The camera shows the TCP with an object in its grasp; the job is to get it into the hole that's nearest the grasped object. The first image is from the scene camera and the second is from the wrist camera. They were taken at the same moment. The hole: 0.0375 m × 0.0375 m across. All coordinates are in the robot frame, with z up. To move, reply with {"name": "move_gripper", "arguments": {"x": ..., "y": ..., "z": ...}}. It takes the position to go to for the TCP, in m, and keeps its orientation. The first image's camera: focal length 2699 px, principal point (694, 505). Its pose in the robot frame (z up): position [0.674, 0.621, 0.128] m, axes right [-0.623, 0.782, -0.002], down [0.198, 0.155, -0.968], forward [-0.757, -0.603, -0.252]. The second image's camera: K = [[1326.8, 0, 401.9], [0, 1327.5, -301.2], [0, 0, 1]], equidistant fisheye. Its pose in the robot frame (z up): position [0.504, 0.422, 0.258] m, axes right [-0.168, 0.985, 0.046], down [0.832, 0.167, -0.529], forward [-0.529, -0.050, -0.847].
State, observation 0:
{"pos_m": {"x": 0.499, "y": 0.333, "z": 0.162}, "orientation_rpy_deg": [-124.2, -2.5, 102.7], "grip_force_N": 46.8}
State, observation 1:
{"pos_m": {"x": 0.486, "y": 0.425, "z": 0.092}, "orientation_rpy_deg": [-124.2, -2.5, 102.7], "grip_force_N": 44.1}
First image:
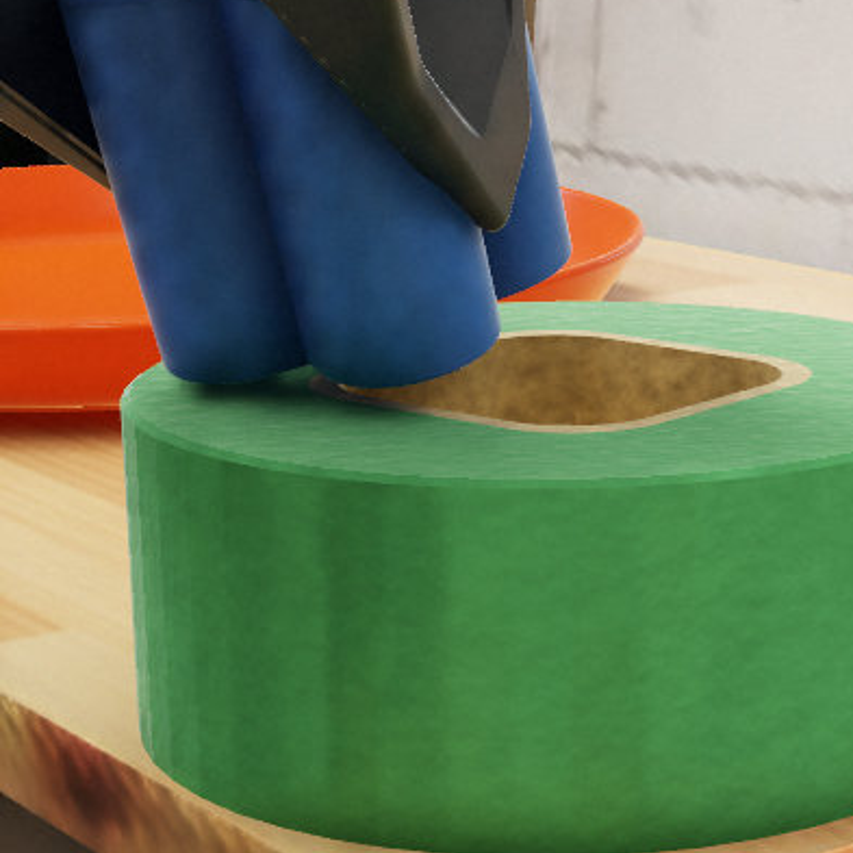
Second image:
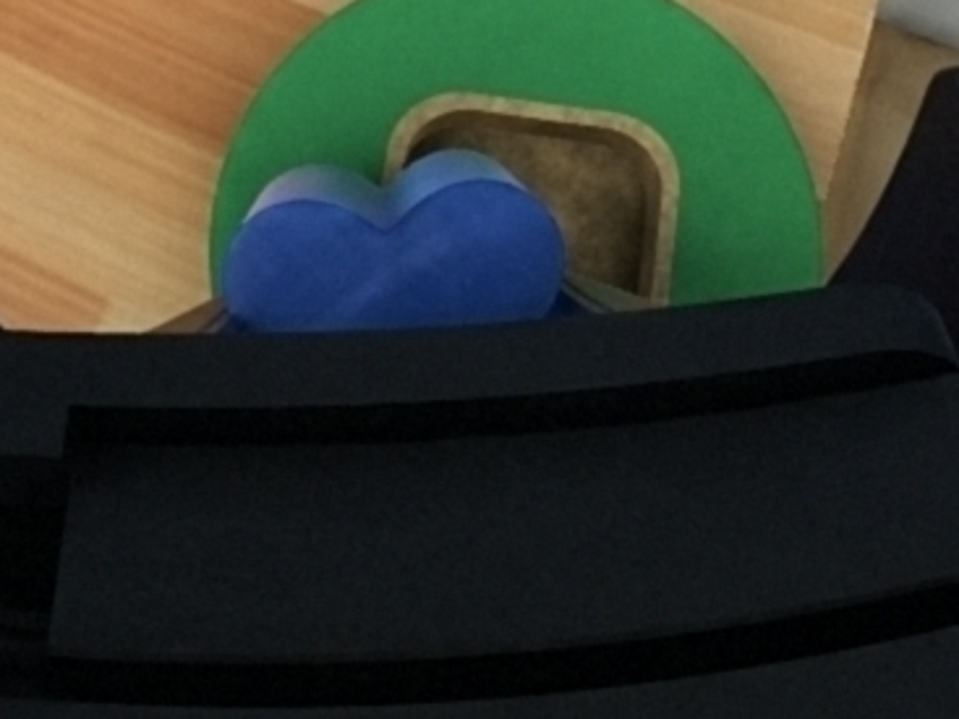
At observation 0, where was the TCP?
{"x": 0.499, "y": 0.333, "z": 0.162}
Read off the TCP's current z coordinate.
0.092 m
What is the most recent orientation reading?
[-124.2, -2.5, 102.7]
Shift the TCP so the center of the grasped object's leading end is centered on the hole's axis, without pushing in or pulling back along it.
{"name": "move_gripper", "arguments": {"x": 0.476, "y": 0.442, "z": 0.092}}
